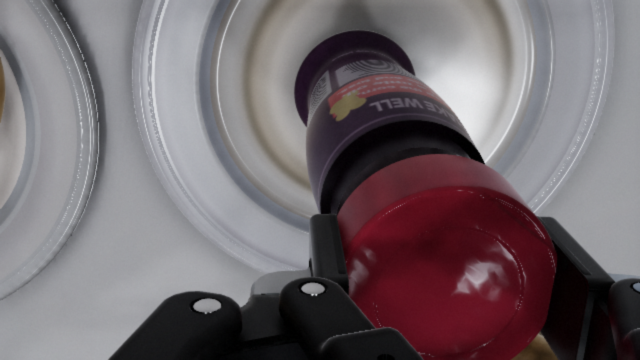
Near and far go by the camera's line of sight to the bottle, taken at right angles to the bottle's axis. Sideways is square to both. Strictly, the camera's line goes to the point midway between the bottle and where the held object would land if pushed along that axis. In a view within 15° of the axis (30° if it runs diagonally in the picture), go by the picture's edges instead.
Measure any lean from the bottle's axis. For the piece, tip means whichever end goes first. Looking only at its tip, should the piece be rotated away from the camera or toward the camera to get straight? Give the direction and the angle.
Toward the camera, 4.8°
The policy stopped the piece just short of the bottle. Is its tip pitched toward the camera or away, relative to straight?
Its tip is pitched away from the camera.
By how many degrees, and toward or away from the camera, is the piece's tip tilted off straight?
4.8 degrees, away from the camera.
